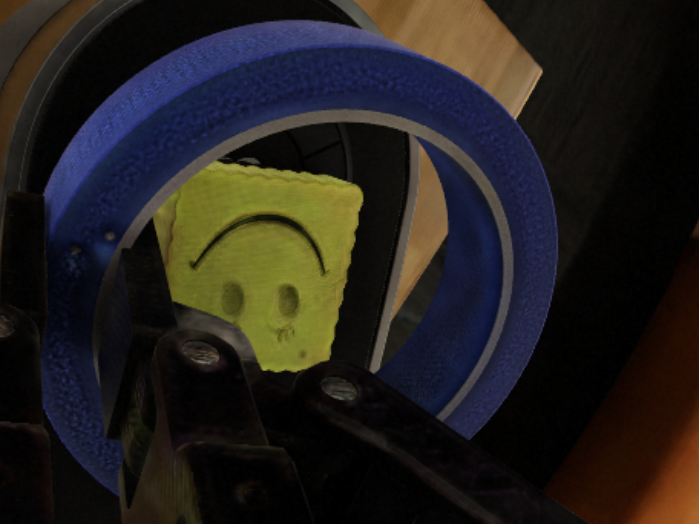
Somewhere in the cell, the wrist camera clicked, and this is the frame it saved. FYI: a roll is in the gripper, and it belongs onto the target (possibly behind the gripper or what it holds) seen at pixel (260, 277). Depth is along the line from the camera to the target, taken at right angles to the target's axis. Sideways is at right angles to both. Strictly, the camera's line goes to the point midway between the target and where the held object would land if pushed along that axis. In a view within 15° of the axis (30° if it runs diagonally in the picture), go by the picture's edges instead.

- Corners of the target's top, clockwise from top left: [179, 162], [367, 185], [328, 372], [143, 373]
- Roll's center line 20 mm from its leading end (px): [311, 315]
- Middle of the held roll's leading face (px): [281, 268]
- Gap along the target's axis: 24 mm

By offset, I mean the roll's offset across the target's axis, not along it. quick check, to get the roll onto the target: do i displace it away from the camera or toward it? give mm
away from the camera, 12 mm

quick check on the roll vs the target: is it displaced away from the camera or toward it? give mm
toward the camera, 12 mm

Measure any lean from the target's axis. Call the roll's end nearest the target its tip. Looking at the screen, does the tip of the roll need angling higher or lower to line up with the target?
Lower

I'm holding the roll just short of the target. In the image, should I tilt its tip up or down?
Down

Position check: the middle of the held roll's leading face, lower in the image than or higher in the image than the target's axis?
Higher
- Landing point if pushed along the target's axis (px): [231, 239]

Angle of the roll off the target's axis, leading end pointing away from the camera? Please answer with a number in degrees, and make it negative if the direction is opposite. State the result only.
4

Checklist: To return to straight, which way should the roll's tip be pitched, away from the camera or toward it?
The tip should be pitched 4° toward the camera.
